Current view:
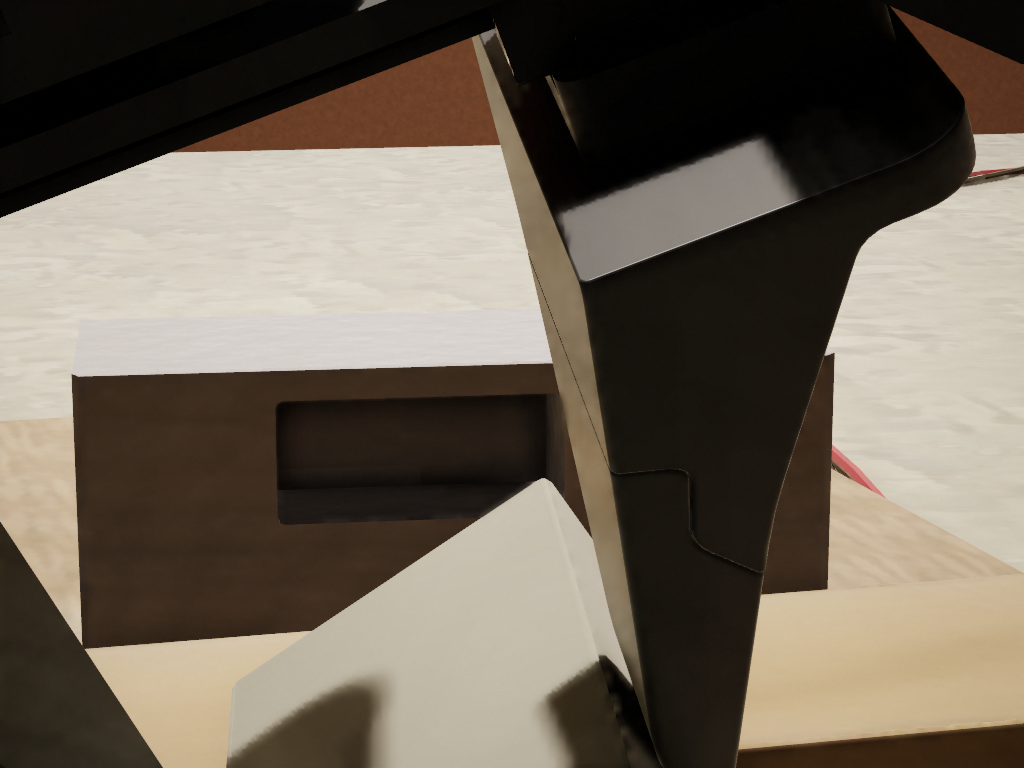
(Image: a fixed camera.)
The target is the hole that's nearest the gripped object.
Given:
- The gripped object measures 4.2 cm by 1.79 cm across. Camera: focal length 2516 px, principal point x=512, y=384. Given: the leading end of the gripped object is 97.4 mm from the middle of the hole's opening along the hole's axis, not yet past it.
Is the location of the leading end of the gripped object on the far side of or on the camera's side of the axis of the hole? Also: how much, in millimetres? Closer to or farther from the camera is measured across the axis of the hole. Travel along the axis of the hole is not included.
camera's side, 7.4 mm
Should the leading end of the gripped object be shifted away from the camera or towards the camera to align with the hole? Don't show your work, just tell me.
away
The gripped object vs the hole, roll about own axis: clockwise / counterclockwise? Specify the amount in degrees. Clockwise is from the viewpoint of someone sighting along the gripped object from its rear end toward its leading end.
counterclockwise, 34°
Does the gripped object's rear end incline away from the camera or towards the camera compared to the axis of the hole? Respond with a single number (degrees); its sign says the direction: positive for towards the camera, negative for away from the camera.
-2
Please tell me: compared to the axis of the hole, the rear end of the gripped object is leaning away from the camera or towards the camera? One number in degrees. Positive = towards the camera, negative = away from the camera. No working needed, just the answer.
-2
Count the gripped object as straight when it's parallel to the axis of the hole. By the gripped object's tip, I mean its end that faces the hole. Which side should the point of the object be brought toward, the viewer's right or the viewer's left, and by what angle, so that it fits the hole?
The viewer's left, 4°
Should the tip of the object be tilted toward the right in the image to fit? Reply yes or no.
no
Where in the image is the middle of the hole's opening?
x=421, y=458
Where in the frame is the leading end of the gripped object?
x=432, y=640
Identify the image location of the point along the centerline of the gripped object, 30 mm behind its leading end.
x=446, y=752
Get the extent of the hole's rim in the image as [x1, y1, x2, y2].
[275, 393, 565, 525]
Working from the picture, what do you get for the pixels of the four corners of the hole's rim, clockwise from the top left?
x=275, y=401, x=565, y=393, x=564, y=514, x=277, y=525
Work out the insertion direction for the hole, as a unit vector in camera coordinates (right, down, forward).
[-0.13, -0.22, 0.97]
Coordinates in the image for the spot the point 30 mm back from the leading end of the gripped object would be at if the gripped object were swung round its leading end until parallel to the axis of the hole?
x=463, y=738
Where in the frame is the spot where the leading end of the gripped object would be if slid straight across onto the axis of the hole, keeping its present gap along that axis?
x=506, y=681
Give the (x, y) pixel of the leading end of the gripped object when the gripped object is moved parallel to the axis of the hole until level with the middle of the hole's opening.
x=366, y=426
